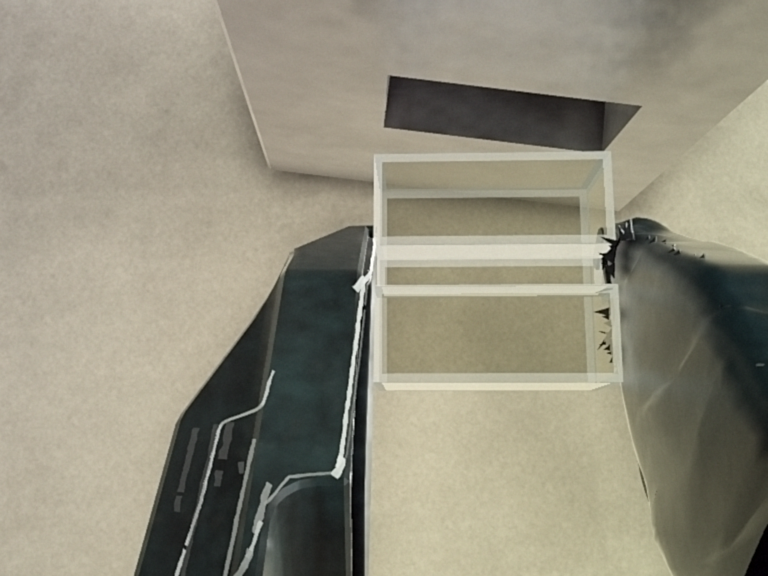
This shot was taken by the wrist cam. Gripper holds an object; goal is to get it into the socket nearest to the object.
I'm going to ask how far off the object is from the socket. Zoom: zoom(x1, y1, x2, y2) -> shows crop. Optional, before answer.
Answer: zoom(220, 10, 650, 440)
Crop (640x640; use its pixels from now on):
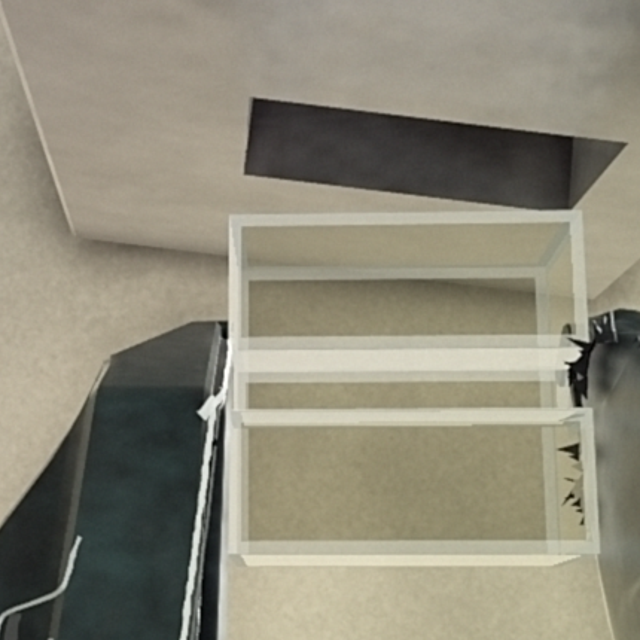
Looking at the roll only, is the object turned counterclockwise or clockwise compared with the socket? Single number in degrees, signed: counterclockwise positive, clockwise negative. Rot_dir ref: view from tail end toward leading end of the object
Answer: 4
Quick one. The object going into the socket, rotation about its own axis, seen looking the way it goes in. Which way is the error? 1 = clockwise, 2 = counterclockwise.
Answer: 2
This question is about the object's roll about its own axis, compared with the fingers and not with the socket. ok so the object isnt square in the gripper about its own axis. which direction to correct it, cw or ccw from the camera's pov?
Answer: cw
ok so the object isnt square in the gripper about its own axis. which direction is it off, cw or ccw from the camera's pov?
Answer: ccw
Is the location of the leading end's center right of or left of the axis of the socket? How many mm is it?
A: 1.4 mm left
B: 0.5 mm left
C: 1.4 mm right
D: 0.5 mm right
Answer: A
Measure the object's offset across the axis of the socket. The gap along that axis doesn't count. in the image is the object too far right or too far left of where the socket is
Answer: too far left
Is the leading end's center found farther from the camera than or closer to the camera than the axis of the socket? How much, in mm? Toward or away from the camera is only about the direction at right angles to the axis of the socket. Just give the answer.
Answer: 3.7 mm farther
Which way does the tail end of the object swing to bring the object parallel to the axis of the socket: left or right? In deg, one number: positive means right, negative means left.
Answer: -6
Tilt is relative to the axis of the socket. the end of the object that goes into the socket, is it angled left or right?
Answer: left
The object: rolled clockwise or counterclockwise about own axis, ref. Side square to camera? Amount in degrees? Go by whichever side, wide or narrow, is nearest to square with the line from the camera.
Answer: 5° clockwise
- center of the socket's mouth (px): (421, 160)
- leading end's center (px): (397, 242)
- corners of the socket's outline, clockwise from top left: (249, 96), (629, 142), (568, 214), (243, 174)
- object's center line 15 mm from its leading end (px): (401, 409)
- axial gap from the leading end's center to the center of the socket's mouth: 6.3 mm
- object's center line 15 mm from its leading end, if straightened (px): (381, 408)
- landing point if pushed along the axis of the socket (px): (403, 175)
